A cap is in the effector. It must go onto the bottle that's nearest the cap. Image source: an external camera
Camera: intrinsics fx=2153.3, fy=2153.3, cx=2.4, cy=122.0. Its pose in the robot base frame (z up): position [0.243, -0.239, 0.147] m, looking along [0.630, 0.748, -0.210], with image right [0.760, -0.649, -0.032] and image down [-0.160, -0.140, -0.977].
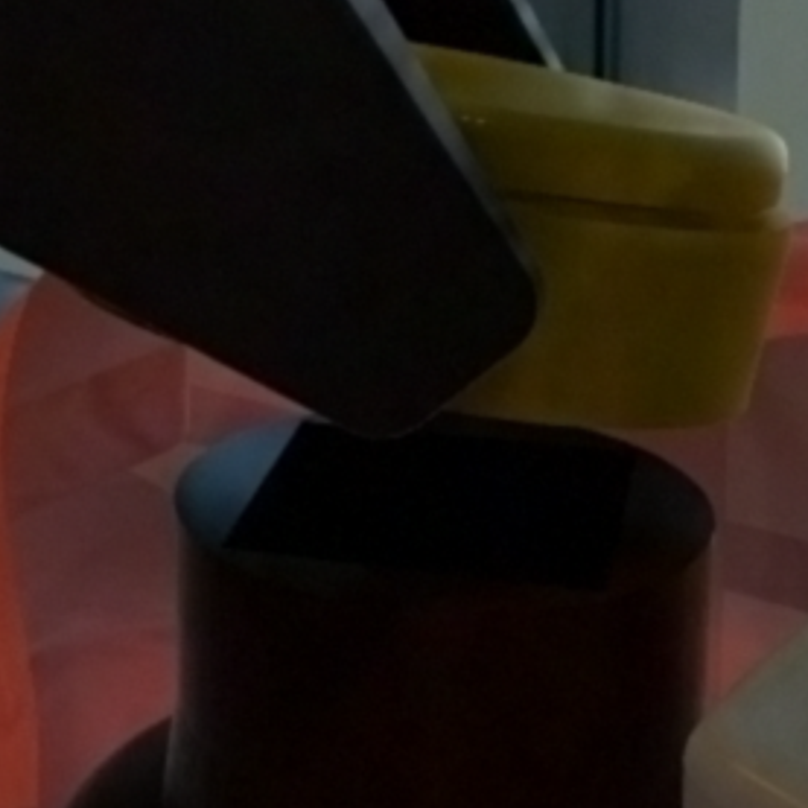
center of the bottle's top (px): [438, 496]
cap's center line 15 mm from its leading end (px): [443, 70]
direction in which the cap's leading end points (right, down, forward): [-0.16, 0.98, 0.13]
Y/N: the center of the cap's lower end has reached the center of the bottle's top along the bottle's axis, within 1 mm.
no
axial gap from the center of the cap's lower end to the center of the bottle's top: 10.5 mm
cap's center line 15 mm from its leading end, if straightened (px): [397, 70]
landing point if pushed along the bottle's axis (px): [394, 493]
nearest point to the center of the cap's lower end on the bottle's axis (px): [440, 325]
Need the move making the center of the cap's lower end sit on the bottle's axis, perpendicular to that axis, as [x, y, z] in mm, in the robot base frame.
[1.5, -2.0, 0.0]
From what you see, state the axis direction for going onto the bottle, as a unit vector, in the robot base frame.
[0.00, 0.00, -1.00]
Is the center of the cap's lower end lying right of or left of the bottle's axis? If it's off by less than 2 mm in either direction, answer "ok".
left
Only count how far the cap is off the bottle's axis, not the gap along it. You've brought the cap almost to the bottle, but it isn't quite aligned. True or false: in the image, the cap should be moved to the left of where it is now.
False
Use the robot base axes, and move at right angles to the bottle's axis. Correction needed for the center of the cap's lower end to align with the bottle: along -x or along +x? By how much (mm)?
+x, 1.5 mm
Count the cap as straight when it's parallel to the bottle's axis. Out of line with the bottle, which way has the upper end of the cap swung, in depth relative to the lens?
Away from the lens
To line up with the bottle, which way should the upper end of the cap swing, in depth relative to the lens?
Toward the lens
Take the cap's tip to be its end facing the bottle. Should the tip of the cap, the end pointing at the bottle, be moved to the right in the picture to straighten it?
Yes
